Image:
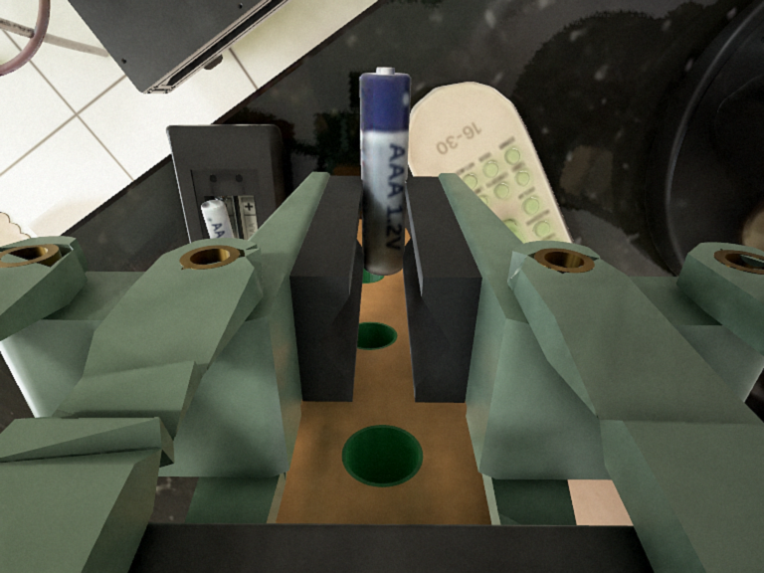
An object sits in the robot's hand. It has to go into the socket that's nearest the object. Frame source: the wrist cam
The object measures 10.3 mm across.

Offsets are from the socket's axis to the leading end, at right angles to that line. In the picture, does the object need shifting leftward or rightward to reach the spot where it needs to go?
It needs shifting leftward.
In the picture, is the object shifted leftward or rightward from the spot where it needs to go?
It's shifted rightward.
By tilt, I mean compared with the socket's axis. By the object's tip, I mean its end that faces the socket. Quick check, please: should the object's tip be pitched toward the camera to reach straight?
Yes
